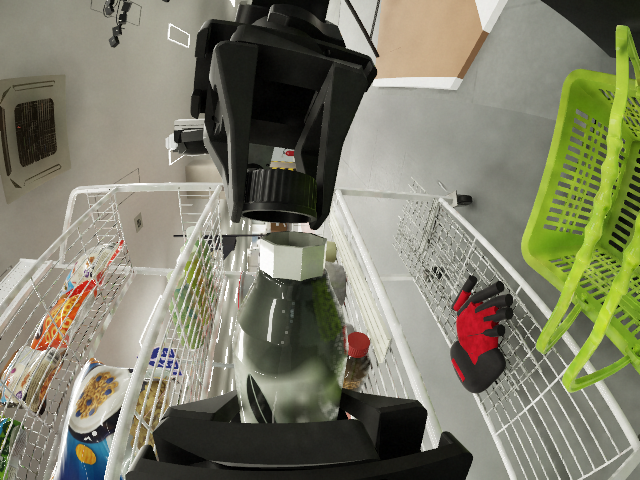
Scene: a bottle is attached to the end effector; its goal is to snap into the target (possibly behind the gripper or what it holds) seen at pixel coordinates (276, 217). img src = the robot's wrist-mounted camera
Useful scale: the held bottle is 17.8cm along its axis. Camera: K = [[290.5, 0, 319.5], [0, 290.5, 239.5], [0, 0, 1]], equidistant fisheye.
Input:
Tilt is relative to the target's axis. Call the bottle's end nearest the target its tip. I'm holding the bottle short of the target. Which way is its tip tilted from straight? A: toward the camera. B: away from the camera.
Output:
A
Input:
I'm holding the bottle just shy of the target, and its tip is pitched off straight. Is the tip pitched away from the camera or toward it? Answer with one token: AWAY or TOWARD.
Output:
TOWARD
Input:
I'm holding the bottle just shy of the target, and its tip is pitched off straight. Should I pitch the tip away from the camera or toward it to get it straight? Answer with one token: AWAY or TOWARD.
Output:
AWAY
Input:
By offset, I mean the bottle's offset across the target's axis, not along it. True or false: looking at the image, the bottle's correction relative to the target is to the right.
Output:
False
